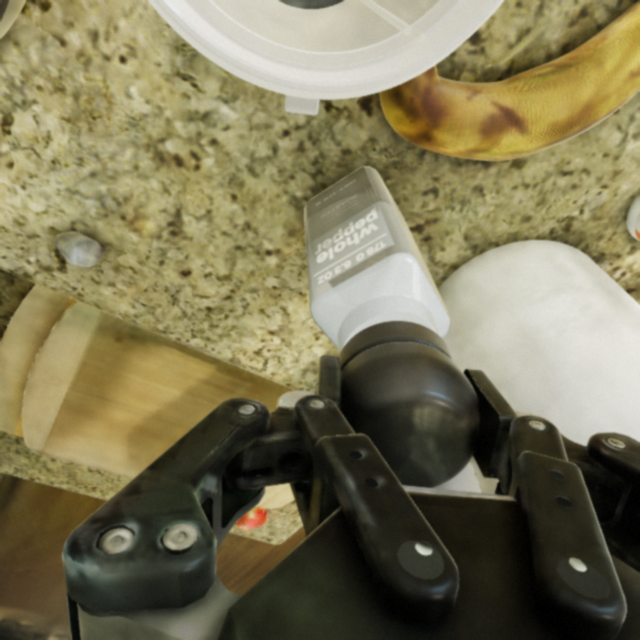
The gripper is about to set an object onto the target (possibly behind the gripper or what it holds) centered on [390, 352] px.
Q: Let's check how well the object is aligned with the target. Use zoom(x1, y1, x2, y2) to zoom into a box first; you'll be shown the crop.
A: zoom(280, 240, 550, 510)
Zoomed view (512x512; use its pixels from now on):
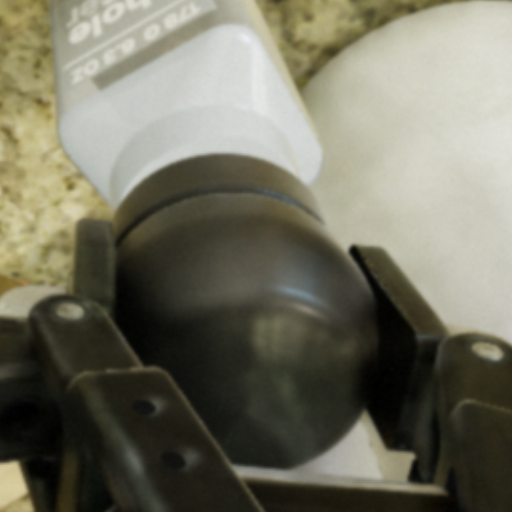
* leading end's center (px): (215, 248)
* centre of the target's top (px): (210, 213)
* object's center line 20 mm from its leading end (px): (227, 310)
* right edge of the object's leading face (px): (328, 224)
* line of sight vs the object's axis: 36.5°
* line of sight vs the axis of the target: 43.5°
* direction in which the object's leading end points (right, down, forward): [0.04, -0.49, 0.87]
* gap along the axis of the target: 11.1 mm
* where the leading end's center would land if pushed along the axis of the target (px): (206, 213)
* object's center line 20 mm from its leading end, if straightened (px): (235, 321)

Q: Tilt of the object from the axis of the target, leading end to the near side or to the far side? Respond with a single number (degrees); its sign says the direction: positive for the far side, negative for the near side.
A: 9.4

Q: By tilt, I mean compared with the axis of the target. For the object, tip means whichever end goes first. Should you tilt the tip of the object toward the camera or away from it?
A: toward

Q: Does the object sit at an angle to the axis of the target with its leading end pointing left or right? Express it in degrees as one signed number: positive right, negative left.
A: 2.6

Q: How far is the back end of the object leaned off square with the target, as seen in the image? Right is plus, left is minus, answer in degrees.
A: -2.6°
